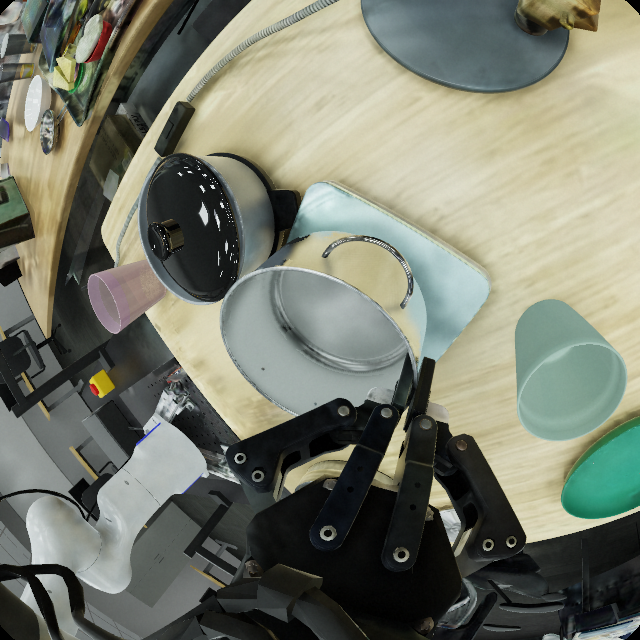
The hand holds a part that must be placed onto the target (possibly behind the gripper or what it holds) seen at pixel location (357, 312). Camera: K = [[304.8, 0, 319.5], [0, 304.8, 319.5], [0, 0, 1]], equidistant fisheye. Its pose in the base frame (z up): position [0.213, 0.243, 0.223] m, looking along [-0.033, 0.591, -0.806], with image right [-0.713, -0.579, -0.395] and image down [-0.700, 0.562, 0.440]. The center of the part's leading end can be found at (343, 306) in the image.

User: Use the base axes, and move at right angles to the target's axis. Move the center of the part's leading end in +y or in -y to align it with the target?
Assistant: +y
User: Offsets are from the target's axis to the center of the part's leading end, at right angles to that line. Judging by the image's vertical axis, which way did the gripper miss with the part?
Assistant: Up
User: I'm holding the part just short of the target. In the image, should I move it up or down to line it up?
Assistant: down
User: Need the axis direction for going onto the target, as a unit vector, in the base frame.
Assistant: [0.00, 0.00, -1.00]
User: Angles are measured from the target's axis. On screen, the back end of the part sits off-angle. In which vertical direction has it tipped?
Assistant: Down
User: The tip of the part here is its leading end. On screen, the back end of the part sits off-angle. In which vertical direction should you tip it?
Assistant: Up
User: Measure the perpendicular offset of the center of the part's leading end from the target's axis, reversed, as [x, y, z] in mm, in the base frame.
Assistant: [-11.2, 8.0, 0.0]
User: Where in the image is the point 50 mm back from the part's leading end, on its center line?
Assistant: (314, 356)
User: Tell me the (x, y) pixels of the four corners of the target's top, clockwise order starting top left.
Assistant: (311, 175), (498, 285), (387, 416), (254, 331)
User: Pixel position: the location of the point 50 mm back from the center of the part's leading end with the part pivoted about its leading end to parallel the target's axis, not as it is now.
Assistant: (313, 343)
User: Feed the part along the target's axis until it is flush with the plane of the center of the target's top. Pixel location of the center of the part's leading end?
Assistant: (353, 295)
